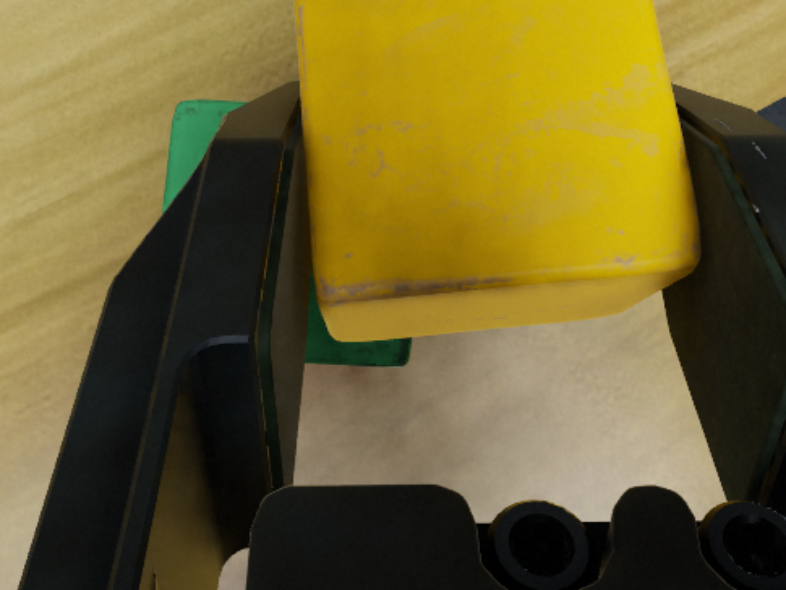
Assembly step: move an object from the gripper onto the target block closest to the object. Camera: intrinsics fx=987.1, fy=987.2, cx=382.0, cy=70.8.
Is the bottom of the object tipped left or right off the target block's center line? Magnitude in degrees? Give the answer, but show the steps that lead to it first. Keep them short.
Bottom at (458, 189)
30 mm back along its center line: (479, 125)
If it were straight, that would be at (493, 149)
The difference has a component of 13.1 px left
At about 8.57 px/mm, that's 13.1 / 8.57 = 1.5 mm
Its back end leans asin(1.5 / 30) = 3° that way, so its bottom points right
So: right, 3°

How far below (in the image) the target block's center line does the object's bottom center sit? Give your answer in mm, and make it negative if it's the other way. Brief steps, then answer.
Bottom at (458, 189), target block at (288, 228)
Gap along the axis ≈ 14.1 mm
Pushed straight on, it lands at (446, 203)
Its miss has a component of 25.9 px up in the image
Scale that way ≈ 6.39 px/mm
Offset = 25.9 / 6.39 = 4.1 mm
So: -4.1

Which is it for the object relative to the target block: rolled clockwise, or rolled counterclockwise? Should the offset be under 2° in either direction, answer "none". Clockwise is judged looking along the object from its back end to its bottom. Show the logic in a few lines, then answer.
Across its bottom, its midline runs from (319, 202) to (595, 177)
Matched to the target block, that would run from (319, 183) to (597, 196)
So it's rolled about 8° counterclockwise
So: counterclockwise

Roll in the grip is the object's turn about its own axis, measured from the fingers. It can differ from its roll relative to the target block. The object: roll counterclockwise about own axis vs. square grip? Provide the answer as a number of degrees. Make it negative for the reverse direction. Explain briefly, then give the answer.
Across its bottom, its midline runs from (319, 202) to (595, 177)
Square in the fingers, that would run from (319, 190) to (597, 188)
So it's rolled about 5° counterclockwise
So: 5
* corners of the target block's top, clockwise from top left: (172, 94), (422, 110), (412, 369), (143, 356)
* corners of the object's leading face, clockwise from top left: (310, 72), (572, 50), (620, 318), (330, 346)
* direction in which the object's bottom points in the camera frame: [-0.01, 0.36, 0.93]
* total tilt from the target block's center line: 6°
